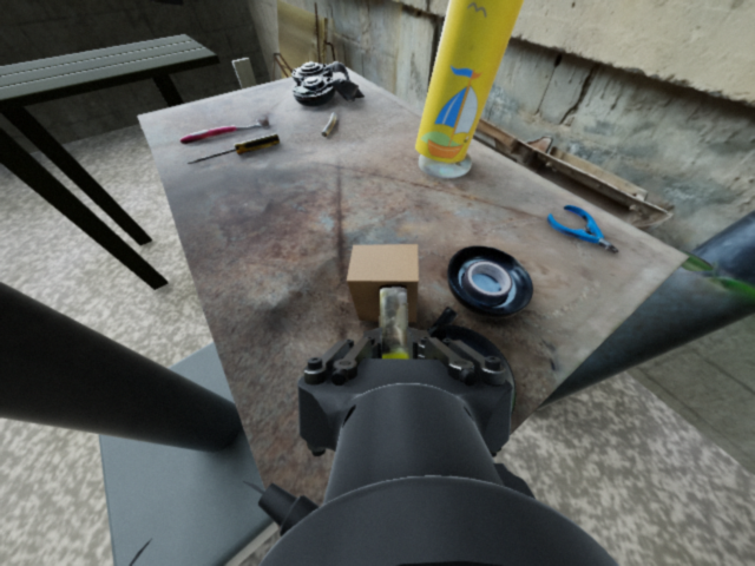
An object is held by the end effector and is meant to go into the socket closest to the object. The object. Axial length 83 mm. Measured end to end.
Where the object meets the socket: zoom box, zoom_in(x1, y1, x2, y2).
zoom_in(340, 270, 460, 390)
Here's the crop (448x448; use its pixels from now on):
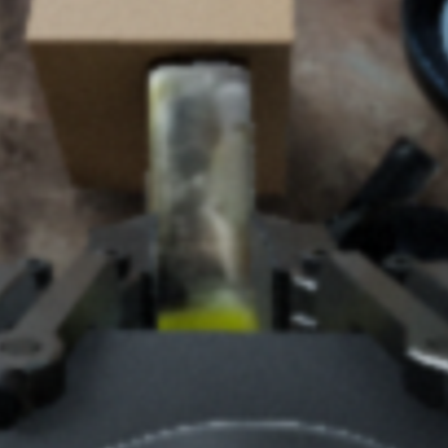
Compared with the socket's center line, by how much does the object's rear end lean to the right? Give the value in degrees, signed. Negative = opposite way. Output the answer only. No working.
5
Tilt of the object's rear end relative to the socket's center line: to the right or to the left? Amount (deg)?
5° right
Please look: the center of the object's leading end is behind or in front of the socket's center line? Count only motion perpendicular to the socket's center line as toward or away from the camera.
In front
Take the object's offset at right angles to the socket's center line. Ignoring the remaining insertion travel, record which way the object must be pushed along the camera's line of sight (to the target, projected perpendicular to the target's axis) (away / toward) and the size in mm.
Away, 4.2 mm
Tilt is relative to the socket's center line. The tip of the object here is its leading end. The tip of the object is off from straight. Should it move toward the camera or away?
away
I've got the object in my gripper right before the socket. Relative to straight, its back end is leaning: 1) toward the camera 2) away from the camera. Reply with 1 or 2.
2
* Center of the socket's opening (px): (198, 70)
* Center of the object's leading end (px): (197, 74)
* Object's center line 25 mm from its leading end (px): (201, 166)
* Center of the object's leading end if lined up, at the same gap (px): (197, 83)
